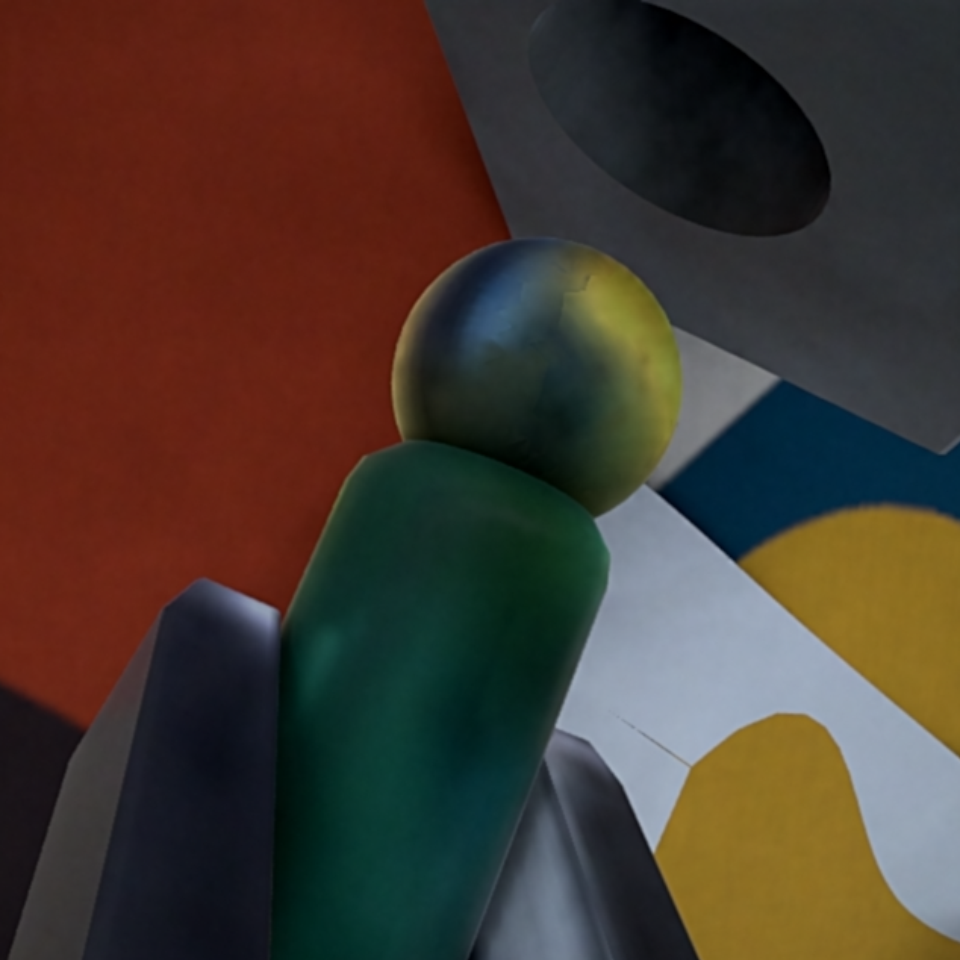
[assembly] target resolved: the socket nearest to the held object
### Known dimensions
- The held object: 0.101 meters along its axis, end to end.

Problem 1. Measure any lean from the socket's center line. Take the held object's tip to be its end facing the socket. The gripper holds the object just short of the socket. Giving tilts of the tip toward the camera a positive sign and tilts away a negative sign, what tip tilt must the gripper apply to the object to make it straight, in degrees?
+6°
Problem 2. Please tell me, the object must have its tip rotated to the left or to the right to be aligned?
To the right.
